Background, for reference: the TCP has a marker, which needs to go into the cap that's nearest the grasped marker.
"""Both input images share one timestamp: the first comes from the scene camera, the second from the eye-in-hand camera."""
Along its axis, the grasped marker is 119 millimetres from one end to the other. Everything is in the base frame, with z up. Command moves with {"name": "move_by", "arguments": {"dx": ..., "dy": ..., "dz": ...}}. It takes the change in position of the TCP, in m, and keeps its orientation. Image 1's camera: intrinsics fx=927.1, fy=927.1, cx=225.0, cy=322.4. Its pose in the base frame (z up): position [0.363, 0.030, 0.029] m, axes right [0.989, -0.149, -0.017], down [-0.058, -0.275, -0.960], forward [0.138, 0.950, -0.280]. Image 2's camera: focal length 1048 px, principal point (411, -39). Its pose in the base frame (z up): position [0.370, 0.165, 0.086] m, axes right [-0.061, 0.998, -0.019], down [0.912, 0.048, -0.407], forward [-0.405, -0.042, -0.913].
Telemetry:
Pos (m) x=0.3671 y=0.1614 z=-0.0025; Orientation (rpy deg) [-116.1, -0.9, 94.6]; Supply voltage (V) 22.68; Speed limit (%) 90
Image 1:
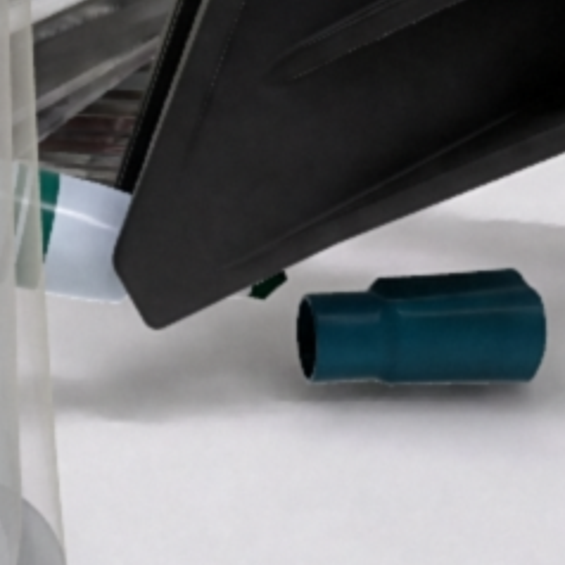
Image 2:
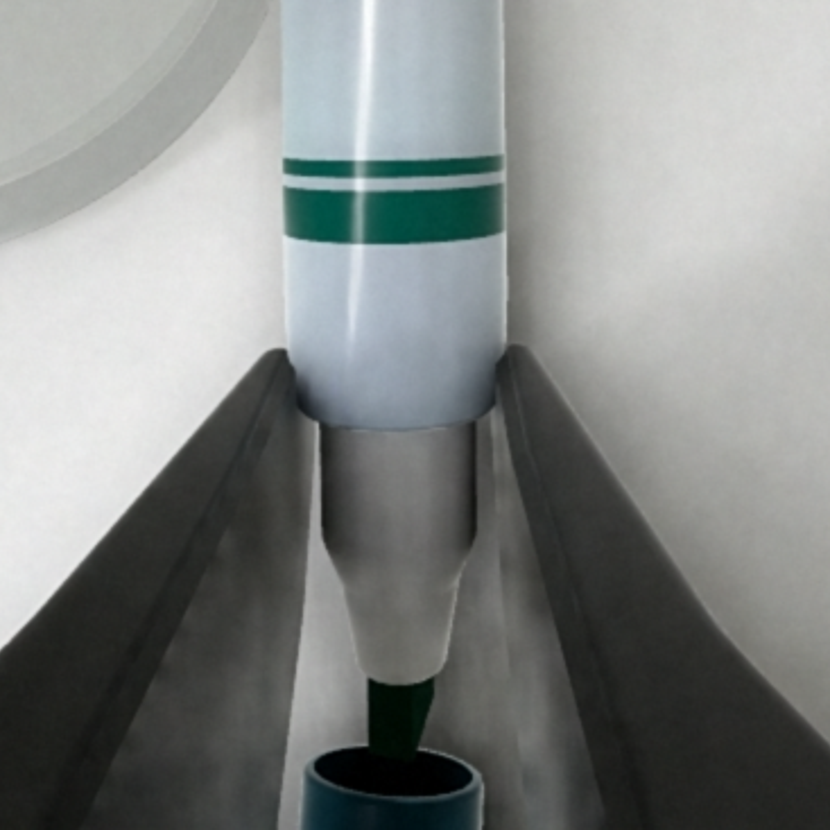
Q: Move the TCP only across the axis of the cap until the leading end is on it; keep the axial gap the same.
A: {"name": "move_by", "arguments": {"dx": -0.0001, "dy": -0.0004, "dz": -0.0092}}
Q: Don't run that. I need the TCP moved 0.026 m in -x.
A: {"name": "move_by", "arguments": {"dx": -0.0260, "dy": 0.0000, "dz": 0.0000}}
